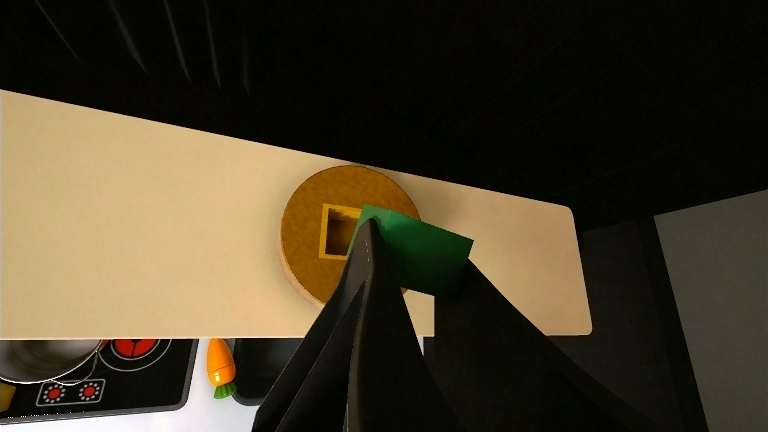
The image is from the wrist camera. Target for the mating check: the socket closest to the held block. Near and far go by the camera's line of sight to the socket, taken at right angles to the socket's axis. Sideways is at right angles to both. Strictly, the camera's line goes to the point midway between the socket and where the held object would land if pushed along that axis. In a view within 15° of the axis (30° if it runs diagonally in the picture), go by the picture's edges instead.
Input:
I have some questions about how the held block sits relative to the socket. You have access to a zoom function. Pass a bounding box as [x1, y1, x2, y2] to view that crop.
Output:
[290, 190, 440, 340]
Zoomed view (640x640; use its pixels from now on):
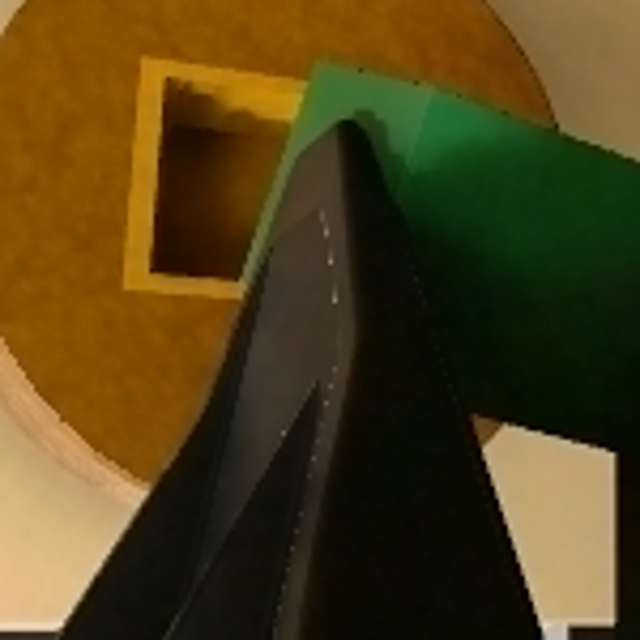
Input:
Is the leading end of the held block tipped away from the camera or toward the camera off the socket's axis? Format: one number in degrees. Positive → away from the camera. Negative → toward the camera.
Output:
14
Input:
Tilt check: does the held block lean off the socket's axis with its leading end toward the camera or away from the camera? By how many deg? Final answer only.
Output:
14° away
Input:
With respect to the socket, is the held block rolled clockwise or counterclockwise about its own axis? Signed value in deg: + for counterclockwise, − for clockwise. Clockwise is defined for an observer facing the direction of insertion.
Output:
-11
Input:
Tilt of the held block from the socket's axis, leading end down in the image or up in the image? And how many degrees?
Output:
17° up
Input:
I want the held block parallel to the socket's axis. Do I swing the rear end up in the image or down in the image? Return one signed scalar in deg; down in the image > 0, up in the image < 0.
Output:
-17
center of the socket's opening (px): [296, 188]
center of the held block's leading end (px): [427, 218]
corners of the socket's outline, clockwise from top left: [164, 76], [426, 113], [424, 297], [149, 273]
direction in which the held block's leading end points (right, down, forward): [-0.33, -0.10, 0.94]
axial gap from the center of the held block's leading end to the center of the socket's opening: 34 mm
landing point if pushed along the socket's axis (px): [330, 265]
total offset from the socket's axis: 12 mm
